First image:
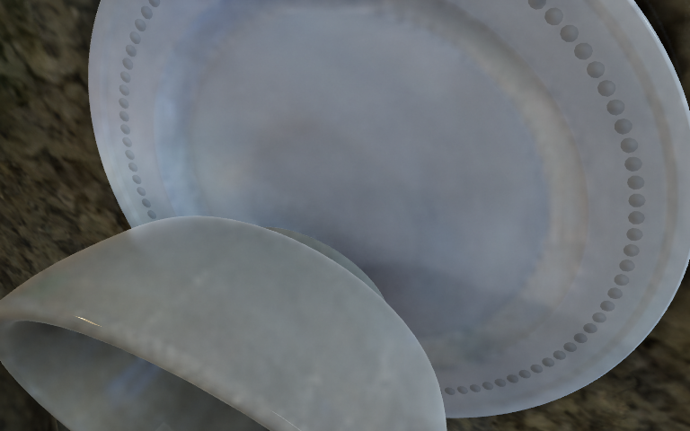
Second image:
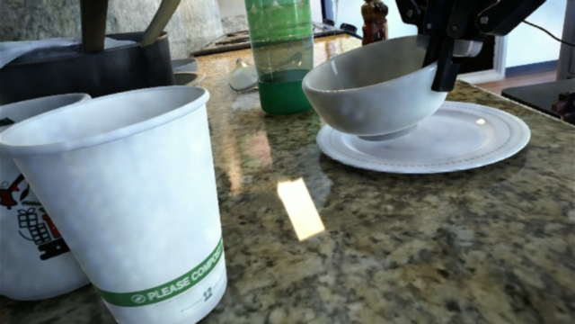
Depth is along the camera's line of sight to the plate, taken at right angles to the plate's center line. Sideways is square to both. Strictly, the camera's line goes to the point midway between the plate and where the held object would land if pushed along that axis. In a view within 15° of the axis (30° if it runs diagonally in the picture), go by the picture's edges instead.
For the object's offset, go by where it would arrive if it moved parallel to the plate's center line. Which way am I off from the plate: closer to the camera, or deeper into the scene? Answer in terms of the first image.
Deeper into the scene.
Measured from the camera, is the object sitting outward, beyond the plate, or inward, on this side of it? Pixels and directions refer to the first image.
Outward
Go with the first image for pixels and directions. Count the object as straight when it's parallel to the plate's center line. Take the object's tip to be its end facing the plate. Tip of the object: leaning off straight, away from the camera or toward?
Toward
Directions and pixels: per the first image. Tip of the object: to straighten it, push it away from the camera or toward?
Away
